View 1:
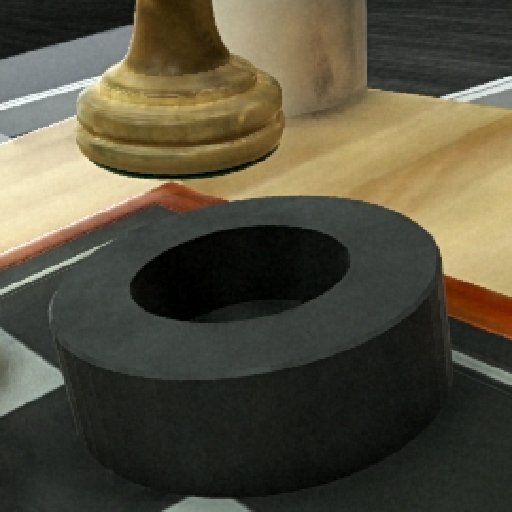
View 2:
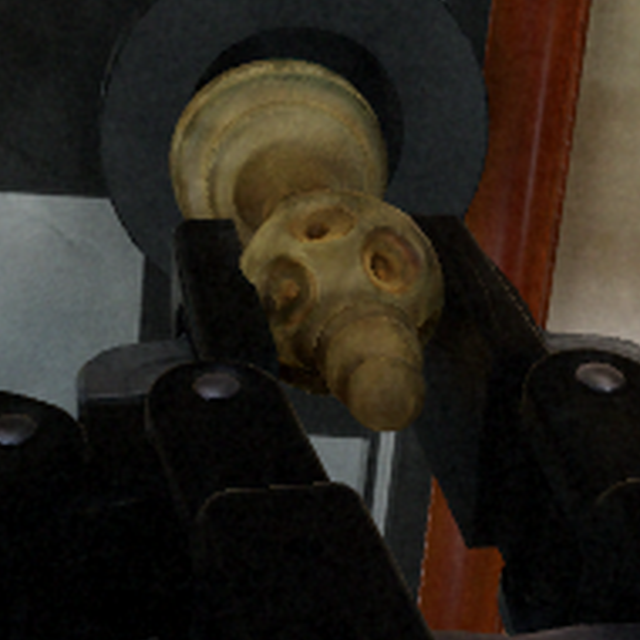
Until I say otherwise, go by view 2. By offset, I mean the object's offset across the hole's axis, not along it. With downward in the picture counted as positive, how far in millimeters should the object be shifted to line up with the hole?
+1.3 mm

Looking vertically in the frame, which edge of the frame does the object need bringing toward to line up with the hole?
The bottom edge

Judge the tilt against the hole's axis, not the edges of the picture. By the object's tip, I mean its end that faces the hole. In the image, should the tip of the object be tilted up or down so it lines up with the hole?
down

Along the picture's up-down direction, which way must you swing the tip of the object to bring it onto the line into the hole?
Downward

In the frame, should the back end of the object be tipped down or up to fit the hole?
up

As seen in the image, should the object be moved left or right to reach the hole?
Right

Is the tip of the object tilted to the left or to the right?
The tip is tilted to the left.

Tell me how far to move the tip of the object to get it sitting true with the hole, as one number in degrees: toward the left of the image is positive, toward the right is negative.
-4°
